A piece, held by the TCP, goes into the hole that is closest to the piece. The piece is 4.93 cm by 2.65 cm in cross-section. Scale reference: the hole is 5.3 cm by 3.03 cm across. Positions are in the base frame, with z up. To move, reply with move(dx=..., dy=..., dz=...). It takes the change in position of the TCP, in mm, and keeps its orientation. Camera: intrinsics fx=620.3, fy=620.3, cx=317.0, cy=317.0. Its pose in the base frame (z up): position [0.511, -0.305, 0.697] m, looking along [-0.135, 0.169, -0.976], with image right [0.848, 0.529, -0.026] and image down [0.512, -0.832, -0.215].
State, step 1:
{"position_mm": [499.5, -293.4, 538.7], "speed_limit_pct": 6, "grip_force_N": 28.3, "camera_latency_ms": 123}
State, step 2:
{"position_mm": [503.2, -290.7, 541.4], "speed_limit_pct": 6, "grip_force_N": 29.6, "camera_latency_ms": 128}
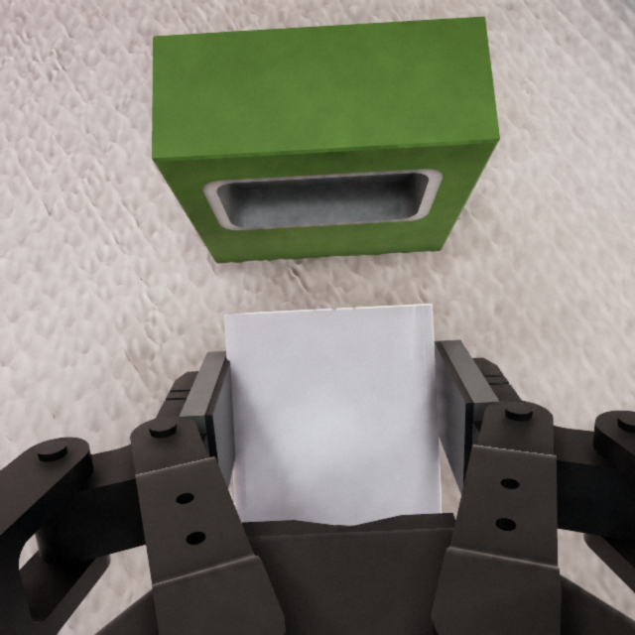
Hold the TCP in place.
move(dx=0.0, dy=0.0, dz=0.0)
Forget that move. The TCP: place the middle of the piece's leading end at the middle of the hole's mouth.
move(dx=-17.6, dy=24.4, dz=-4.1)
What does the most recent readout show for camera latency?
128 ms
